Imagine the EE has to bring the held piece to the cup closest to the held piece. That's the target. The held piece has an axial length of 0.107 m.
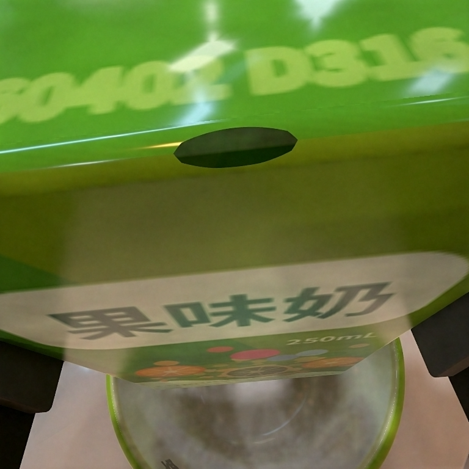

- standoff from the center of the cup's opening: 4.1 mm
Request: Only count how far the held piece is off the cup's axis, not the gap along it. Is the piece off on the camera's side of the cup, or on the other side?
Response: the other side
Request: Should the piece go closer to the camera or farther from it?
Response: Closer
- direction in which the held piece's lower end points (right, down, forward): [0.08, 0.51, 0.86]
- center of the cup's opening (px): x=247, y=336
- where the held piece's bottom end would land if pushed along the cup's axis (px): x=244, y=325
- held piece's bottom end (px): x=243, y=321
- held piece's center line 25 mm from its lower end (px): x=238, y=299
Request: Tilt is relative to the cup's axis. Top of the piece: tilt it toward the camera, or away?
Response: Away
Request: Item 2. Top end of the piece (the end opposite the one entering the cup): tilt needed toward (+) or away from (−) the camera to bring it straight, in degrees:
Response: -5°
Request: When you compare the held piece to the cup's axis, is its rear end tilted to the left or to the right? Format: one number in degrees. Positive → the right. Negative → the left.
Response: 1
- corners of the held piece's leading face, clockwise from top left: x=160, y=278, x=318, y=262, x=344, y=374, x=154, y=390
